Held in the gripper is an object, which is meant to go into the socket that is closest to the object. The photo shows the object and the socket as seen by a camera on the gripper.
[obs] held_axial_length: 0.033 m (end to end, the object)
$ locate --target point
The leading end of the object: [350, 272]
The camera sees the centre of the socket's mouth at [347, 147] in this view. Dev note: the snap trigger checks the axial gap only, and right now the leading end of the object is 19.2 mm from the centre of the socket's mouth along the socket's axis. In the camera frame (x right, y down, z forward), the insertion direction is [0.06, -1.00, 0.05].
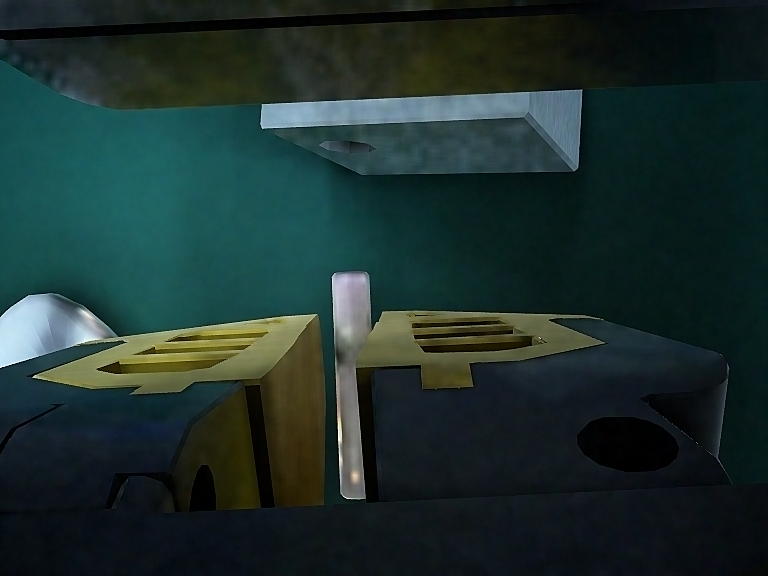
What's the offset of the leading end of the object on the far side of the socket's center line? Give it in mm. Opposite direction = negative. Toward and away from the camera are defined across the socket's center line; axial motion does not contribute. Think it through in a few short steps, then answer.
Leading end at [350, 272], socket at [347, 147]
Gap along the axis ≈ 19.2 mm
Pushed straight in, it lands at [358, 145]
Its miss has a component of 2.5 px closer to the camera
Scale that way ≈ 1.42 px/mm
Offset = 2.5 / 1.42 = 1.8 mm
Answer: -1.8

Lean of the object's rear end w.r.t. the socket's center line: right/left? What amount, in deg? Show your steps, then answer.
Leading end at [350, 272]
30 mm back along its center line: [358, 475]
If it were straight, that would be at [337, 475]
The difference has a component of 21.6 px right
At about 6.78 px/mm, that's 21.6 / 6.78 = 3.2 mm
Its rear end leans asin(3.2 / 30) = 6° that way, so its leading end points left
Answer: 6° right
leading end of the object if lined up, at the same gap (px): [339, 272]
